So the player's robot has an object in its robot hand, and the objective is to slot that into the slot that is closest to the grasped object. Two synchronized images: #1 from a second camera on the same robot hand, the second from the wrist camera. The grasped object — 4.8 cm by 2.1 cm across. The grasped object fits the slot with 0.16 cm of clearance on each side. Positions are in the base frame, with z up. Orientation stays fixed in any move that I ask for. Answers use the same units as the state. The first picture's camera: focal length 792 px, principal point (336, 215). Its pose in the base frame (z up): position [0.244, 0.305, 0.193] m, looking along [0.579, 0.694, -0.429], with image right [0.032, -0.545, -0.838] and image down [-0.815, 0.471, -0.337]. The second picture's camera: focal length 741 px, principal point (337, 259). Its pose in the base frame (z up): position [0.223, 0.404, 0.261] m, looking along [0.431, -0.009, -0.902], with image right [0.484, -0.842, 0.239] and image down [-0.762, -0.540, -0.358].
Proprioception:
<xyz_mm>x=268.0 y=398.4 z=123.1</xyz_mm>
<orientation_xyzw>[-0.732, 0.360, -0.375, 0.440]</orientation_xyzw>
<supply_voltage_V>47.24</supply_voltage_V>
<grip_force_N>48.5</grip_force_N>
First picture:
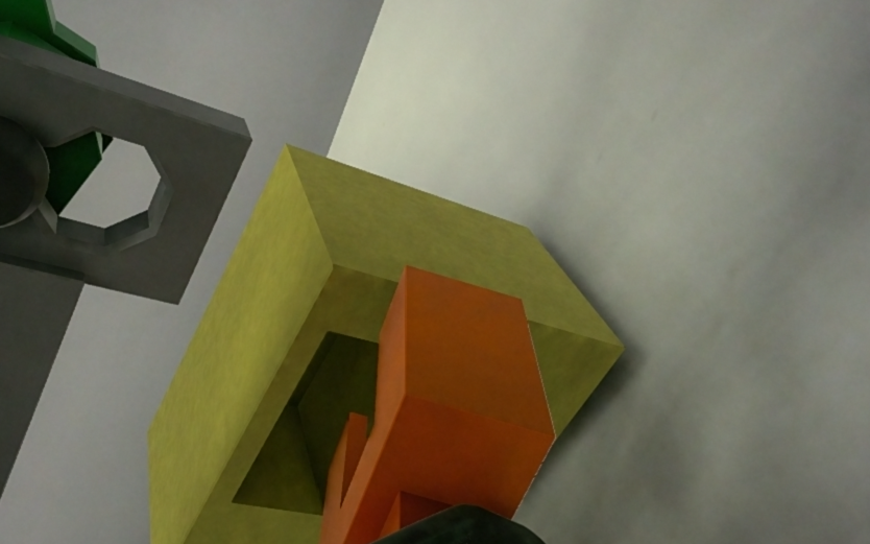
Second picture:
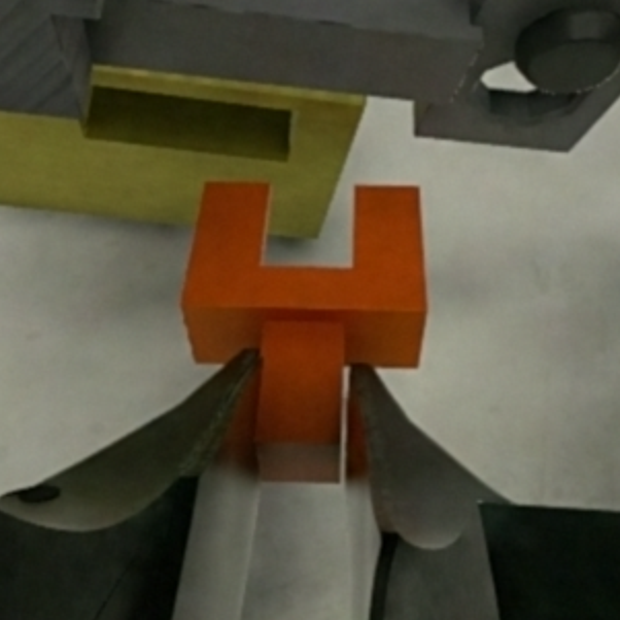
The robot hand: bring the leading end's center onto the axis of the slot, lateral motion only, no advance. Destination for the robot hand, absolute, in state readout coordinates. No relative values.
x=253.5 y=426.4 z=119.8
